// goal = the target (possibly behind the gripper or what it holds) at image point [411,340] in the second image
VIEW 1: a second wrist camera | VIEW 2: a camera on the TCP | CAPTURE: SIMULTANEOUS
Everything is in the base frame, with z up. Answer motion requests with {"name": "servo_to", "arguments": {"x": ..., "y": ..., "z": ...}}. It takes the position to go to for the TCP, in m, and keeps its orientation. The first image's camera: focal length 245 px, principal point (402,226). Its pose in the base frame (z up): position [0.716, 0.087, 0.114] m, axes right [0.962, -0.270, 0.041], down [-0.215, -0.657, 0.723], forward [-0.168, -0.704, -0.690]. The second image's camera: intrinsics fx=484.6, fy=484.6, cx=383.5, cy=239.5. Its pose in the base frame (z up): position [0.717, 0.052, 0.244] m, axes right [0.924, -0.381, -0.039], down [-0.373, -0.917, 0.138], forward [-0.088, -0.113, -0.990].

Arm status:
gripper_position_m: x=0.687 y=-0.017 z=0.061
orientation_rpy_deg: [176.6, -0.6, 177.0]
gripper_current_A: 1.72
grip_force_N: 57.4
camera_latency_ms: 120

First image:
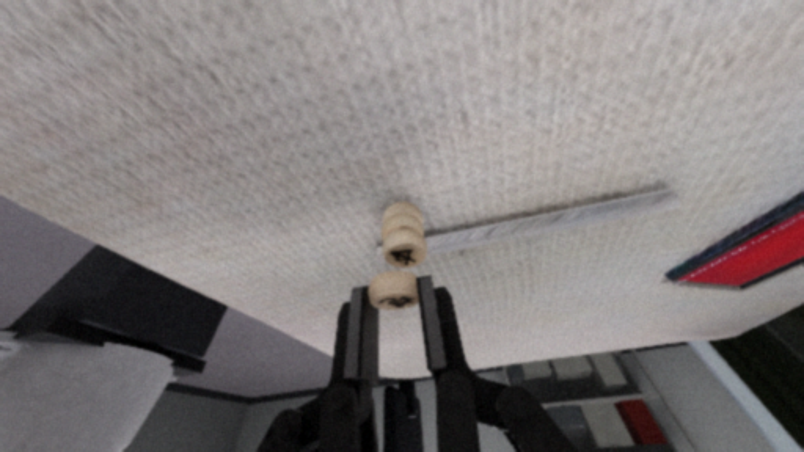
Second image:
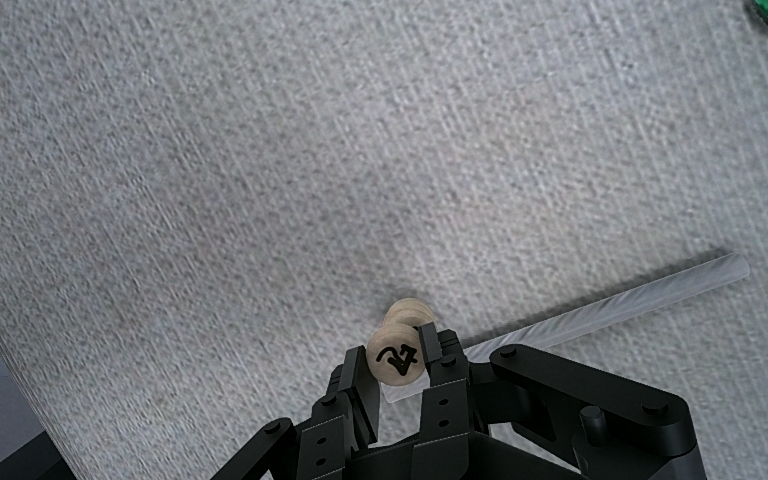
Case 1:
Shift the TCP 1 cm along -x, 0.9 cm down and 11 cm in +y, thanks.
{"name": "servo_to", "arguments": {"x": 0.677, "y": 0.093, "z": 0.052}}
